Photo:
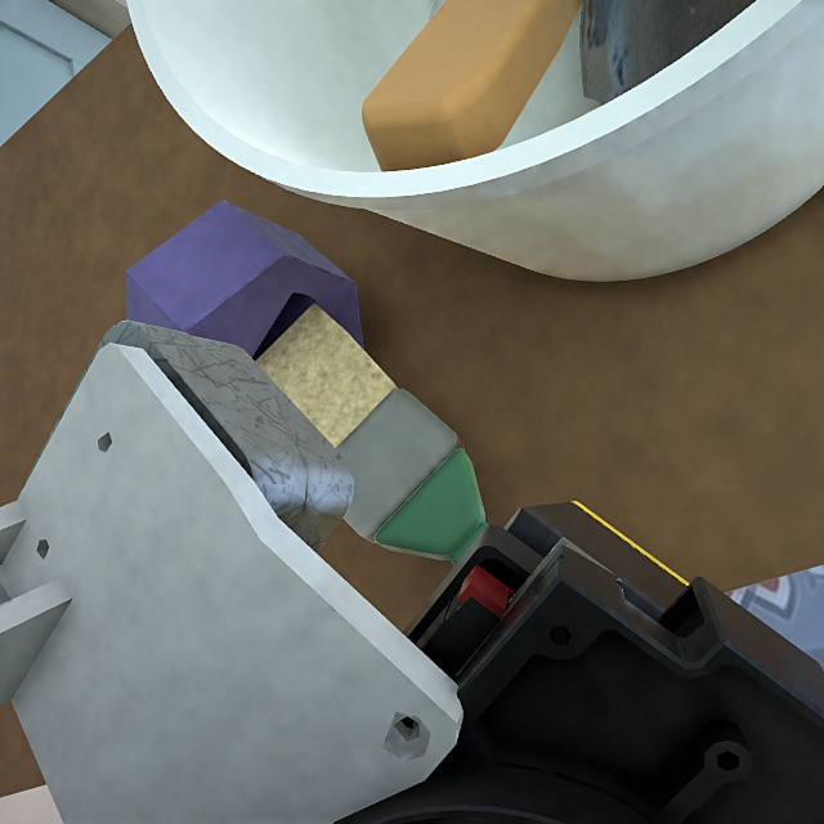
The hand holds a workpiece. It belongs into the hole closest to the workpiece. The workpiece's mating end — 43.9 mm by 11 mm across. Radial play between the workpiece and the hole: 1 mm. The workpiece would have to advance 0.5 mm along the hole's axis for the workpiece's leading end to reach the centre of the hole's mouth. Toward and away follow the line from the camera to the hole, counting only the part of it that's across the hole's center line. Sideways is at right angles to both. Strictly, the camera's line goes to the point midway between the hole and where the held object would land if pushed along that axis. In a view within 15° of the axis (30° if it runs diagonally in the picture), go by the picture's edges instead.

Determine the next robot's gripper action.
Roll the workpiece 21° anticlockwise, as seen from its tail end. Then slide it straight in.

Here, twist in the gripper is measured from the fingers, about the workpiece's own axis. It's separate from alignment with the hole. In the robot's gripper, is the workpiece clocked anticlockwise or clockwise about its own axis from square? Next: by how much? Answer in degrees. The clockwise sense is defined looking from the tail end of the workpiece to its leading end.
Clockwise, 22°
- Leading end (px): (270, 352)
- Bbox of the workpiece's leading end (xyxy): [219, 301, 320, 402]
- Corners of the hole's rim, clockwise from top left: (293, 290), (318, 299), (249, 408), (222, 404)
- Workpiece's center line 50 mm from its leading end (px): (366, 444)
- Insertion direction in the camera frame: [-0.66, -0.61, 0.45]
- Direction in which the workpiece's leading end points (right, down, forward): [-0.67, -0.59, 0.45]
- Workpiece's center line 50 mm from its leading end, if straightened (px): (365, 446)
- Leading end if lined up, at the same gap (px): (271, 353)
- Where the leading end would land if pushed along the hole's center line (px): (269, 351)
